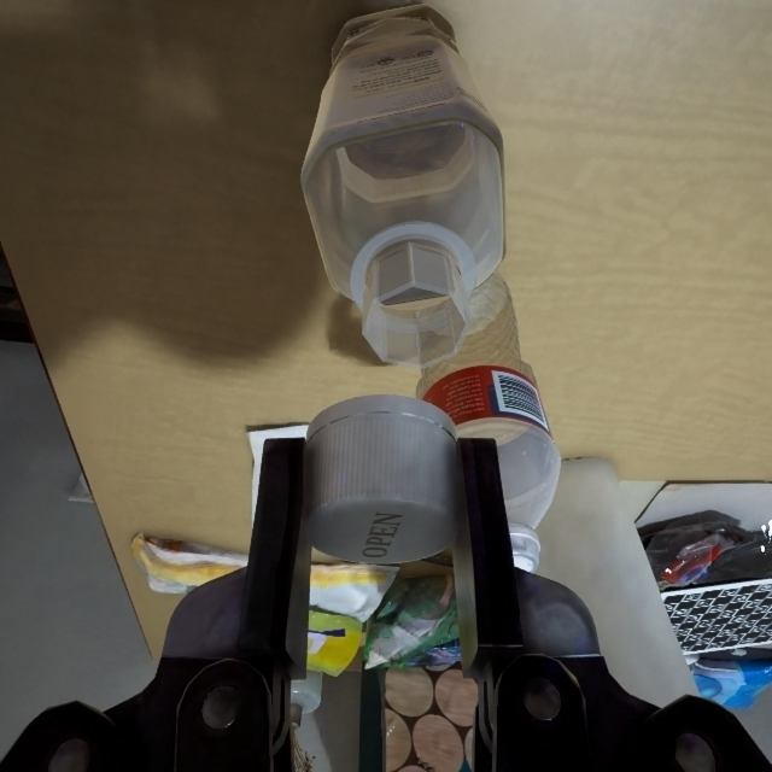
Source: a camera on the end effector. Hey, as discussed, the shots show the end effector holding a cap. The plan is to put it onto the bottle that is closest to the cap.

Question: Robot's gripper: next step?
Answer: Tilt the cap's back end 9.2° toward the camera, pivoting on its leading end. Move the cap 8.8 mm right and 7.3 mm toward the camera. Then push it straight on.
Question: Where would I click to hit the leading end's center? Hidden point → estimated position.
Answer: [381, 439]
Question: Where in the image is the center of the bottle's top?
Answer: [417, 328]
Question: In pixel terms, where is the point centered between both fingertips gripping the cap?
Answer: [381, 461]
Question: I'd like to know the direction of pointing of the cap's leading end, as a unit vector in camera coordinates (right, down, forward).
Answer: [0.00, -0.79, 0.61]
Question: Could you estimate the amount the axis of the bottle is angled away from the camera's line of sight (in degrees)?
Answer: 37.3
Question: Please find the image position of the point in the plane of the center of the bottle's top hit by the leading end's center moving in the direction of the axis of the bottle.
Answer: [381, 353]
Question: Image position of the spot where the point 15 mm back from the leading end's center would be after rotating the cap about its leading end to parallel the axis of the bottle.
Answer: [382, 499]
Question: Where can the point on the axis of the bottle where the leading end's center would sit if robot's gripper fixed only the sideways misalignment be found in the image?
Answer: [424, 412]
